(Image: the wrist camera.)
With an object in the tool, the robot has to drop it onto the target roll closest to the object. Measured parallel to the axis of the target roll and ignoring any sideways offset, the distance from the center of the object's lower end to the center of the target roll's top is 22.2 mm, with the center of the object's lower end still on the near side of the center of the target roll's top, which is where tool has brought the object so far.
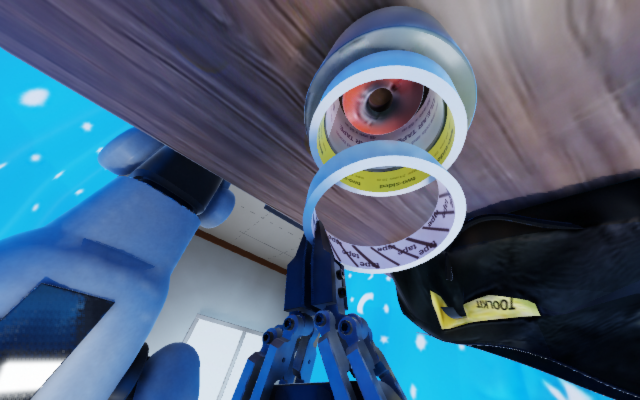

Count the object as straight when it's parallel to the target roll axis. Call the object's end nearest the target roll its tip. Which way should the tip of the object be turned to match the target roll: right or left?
Right
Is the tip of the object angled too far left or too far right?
Too far left
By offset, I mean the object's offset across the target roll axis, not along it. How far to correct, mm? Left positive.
-1 mm
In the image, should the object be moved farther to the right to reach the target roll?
Yes
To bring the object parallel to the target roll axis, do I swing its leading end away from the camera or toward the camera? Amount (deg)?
Toward, 14 degrees
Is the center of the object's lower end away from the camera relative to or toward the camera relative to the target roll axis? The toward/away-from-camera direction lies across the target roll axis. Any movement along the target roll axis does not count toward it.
Away
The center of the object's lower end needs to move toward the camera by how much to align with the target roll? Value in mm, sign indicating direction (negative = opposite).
33
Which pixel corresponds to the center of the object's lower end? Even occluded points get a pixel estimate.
(373, 206)
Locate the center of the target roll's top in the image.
(378, 149)
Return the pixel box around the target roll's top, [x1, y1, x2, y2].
[308, 65, 467, 196]
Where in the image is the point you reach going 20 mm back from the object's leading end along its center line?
(378, 226)
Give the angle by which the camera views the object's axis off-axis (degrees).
39 degrees
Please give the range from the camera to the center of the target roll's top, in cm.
13.7 cm
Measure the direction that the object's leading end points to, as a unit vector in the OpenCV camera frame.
[0.07, -0.59, 0.81]
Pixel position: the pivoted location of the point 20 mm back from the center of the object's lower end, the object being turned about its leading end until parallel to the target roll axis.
(372, 230)
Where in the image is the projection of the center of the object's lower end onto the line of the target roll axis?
(377, 172)
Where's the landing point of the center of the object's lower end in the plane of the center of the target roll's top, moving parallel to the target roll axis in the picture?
(375, 184)
